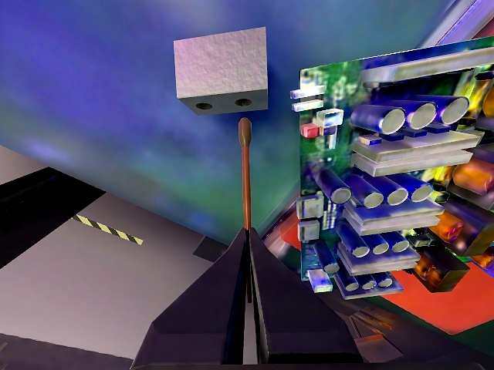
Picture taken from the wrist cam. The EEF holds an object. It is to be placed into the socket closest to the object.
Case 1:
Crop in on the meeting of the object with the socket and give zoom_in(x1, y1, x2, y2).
zoom_in(190, 70, 300, 180)
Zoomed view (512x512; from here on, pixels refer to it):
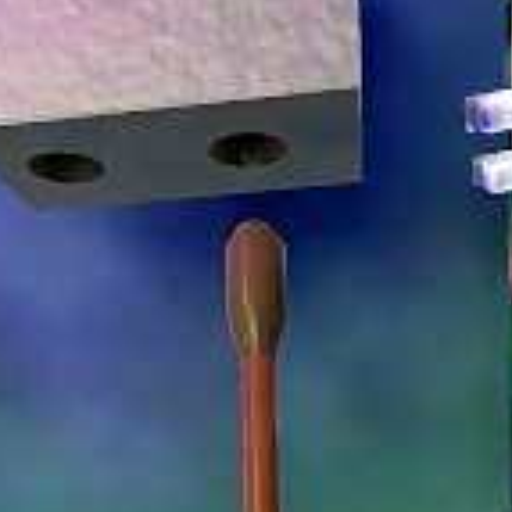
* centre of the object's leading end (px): [255, 228]
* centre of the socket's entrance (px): [248, 150]
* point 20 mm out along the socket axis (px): [253, 284]
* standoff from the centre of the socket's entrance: 12.4 mm
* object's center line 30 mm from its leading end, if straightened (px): [263, 430]
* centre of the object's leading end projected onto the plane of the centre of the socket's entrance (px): [251, 143]
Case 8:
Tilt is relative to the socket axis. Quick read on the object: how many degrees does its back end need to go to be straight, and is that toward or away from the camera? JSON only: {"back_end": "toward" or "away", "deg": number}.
{"back_end": "away", "deg": 10}
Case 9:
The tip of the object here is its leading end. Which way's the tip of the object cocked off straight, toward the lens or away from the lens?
Away
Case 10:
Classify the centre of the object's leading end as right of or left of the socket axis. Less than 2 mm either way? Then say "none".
none
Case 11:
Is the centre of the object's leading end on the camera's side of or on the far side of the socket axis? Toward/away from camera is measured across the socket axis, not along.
camera's side
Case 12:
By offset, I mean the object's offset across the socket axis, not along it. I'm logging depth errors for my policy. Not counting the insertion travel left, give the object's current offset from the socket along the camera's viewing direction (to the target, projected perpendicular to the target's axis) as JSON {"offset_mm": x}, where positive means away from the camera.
{"offset_mm": -2.4}
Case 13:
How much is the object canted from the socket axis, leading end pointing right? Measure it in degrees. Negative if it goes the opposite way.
1
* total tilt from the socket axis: 10°
